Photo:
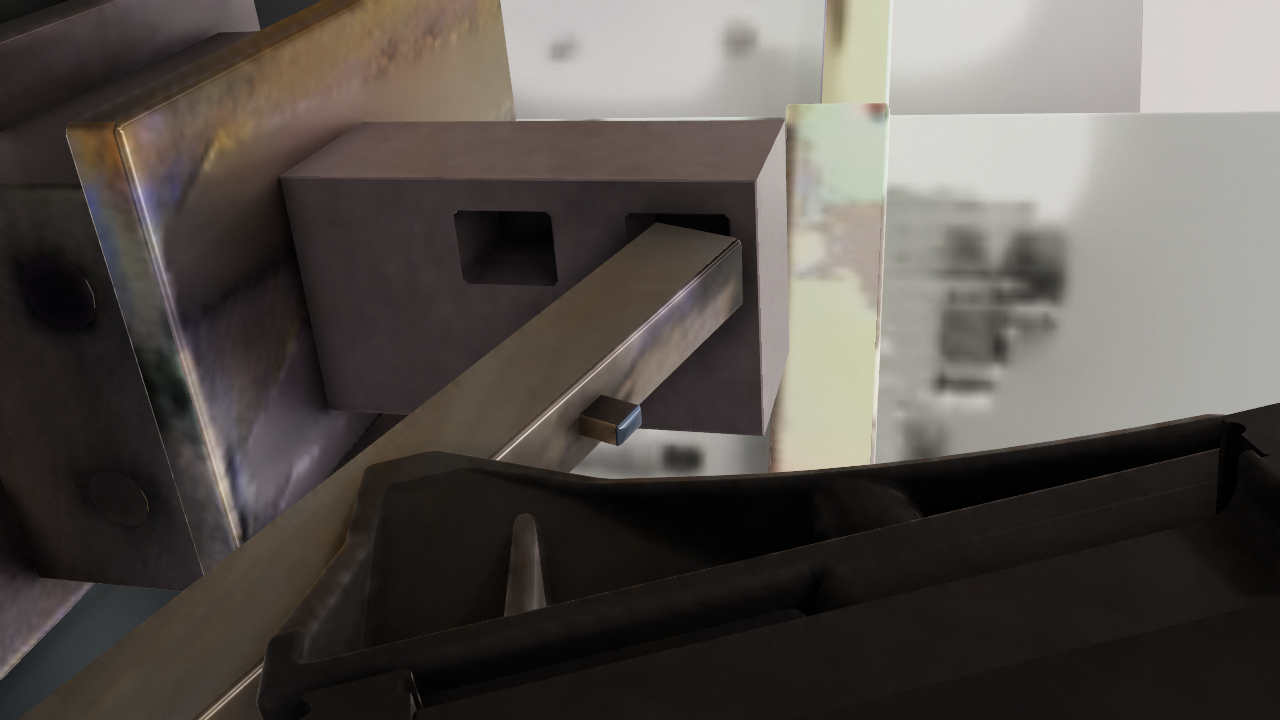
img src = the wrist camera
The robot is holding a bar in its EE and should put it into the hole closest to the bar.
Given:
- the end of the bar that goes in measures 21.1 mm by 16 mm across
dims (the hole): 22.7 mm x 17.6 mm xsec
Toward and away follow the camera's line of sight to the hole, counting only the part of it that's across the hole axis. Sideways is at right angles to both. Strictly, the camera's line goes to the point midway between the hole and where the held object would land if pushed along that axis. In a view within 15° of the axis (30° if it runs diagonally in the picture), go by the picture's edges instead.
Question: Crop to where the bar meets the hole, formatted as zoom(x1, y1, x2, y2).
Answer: zoom(520, 190, 850, 520)
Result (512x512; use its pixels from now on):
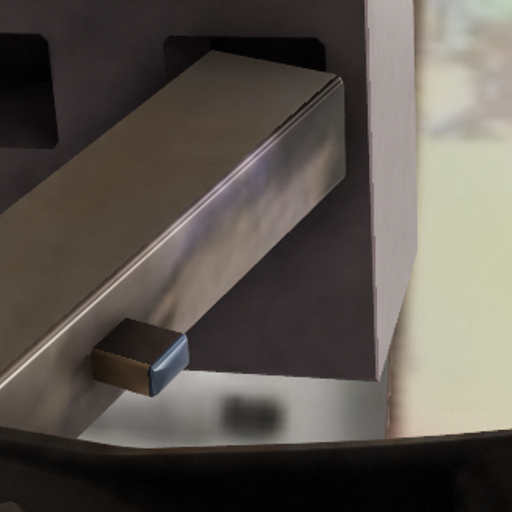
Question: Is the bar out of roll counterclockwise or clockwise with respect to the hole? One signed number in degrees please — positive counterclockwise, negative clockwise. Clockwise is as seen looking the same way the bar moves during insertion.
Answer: -2.5
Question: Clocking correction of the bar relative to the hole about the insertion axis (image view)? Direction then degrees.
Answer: CCW 2.5 deg
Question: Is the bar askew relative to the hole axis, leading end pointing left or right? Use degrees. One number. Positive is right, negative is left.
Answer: 13.4
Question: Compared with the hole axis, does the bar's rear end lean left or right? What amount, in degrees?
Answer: Left, 13.4 degrees
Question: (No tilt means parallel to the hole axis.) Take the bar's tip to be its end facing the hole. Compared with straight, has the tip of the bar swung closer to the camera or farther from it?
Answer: closer
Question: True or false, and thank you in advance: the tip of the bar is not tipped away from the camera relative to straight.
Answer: True
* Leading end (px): (278, 112)
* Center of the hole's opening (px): (246, 96)
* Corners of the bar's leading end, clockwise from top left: (209, 45), (347, 72), (349, 179), (214, 149)
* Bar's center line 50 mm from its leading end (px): (76, 288)
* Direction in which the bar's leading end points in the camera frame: [0.51, -0.47, 0.72]
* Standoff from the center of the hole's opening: 3.5 mm
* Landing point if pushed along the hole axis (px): (283, 102)
